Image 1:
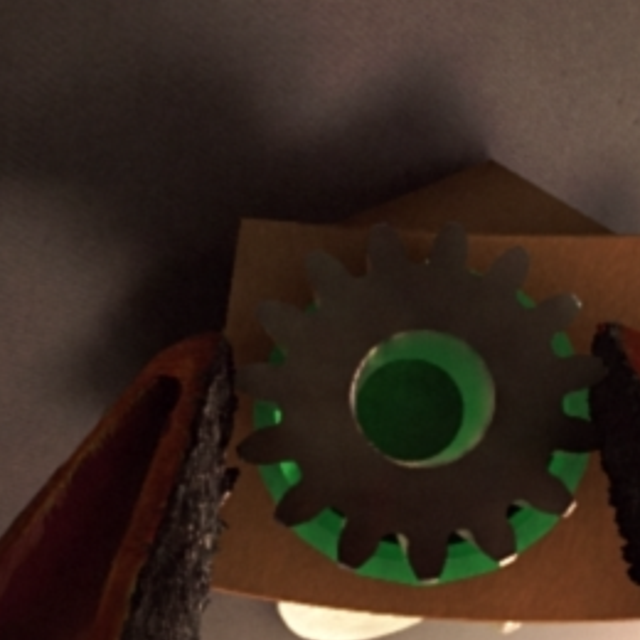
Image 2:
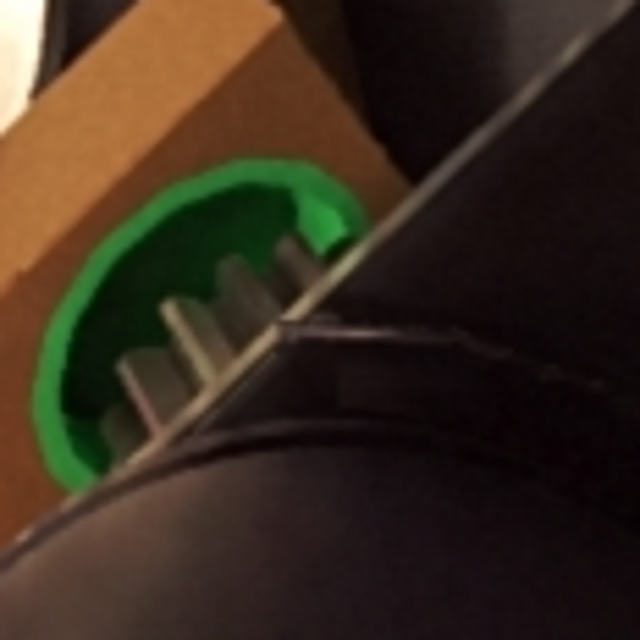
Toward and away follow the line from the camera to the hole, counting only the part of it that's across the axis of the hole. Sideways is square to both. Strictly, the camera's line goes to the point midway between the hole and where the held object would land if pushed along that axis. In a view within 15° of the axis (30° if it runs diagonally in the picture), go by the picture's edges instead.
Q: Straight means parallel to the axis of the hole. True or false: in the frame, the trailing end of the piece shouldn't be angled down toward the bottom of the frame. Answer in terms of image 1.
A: False

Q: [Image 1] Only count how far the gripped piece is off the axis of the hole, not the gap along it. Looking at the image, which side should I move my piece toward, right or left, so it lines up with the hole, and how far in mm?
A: Right, 1 mm

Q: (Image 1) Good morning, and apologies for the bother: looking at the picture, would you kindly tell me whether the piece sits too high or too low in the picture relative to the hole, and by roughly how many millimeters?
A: Too high, by 2 mm

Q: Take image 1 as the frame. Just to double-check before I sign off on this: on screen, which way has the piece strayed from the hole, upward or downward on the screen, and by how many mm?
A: Upward, 2 mm

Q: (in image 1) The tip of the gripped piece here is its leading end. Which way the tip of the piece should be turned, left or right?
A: It should be turned to the right.

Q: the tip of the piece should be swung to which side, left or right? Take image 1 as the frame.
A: right
